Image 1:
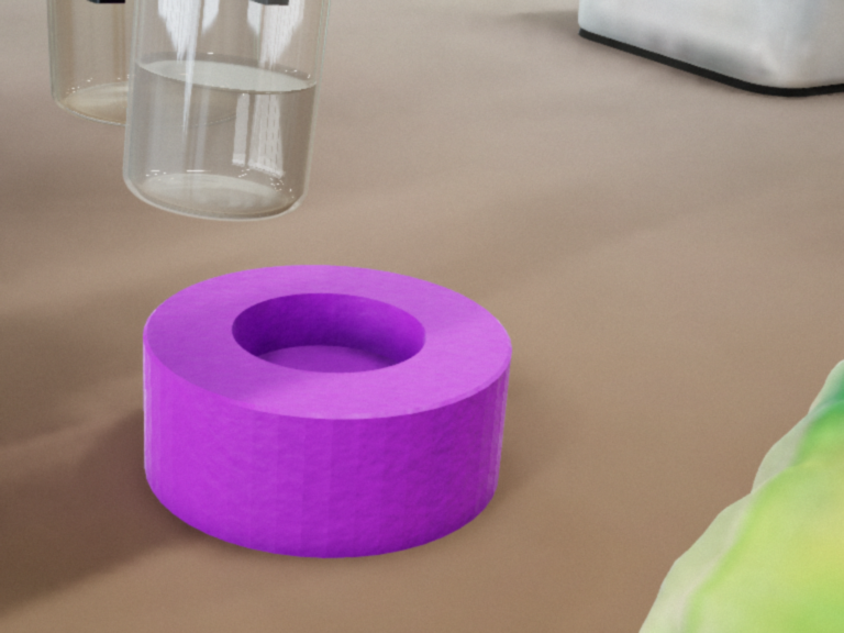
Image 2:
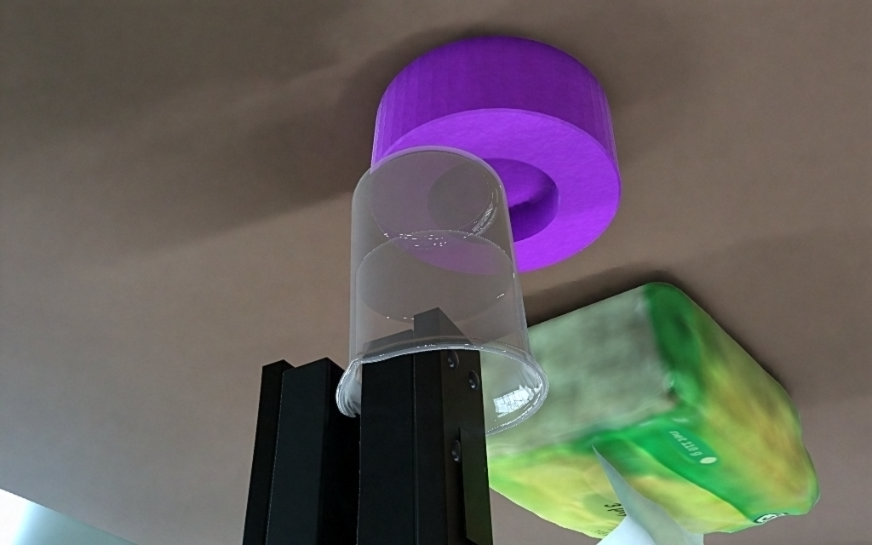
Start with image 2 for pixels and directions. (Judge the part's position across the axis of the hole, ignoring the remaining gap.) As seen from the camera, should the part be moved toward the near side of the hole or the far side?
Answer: far

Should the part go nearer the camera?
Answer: No

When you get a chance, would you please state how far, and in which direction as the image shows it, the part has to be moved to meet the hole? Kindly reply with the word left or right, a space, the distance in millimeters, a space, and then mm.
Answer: right 15.5 mm

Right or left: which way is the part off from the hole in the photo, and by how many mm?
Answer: Left, 15.5 mm

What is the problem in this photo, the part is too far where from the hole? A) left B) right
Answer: A

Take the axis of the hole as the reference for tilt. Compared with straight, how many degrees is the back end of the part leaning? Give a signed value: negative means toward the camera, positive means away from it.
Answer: -2°

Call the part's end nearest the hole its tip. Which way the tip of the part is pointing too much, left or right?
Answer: It points too much to the left.
